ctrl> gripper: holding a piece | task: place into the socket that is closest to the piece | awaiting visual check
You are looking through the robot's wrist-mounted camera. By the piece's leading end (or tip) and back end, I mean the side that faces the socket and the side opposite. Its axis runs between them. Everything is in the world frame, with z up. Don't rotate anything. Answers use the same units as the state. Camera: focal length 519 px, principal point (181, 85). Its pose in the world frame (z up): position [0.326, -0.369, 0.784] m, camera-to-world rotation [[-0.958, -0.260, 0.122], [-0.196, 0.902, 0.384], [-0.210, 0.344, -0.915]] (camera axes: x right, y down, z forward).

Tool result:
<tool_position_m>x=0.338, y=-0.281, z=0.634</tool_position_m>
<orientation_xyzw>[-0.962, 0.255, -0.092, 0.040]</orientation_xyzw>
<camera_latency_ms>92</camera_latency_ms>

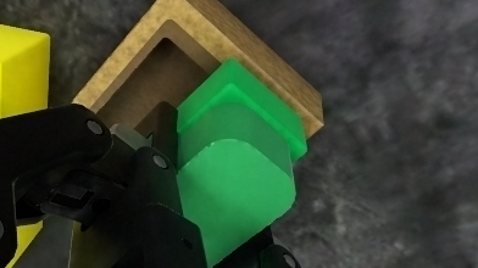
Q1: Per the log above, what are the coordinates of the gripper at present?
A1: x=0.338, y=-0.281, z=0.634
